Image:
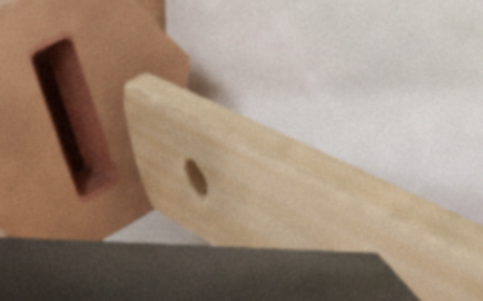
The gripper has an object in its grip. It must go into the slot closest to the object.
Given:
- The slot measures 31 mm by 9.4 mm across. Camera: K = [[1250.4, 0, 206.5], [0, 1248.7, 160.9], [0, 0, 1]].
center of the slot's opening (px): [75, 118]
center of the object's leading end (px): [142, 138]
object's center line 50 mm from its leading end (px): [306, 223]
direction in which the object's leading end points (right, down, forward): [-0.55, -0.28, 0.78]
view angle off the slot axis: 32°
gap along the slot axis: 14 mm
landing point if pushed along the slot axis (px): [102, 128]
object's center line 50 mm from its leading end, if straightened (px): [323, 182]

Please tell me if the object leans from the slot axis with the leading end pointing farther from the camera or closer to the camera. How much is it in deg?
farther, 1°

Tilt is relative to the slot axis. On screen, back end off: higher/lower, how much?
Lower, 8°

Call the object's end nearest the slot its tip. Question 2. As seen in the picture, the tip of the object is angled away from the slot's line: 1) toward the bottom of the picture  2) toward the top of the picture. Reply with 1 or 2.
2

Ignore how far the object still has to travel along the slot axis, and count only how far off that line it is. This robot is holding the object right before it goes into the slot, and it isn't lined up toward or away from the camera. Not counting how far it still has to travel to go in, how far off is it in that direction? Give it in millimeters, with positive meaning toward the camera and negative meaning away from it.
-7 mm

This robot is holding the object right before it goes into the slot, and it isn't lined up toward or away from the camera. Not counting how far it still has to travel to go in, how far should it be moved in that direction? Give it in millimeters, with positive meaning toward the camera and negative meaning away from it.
+7 mm
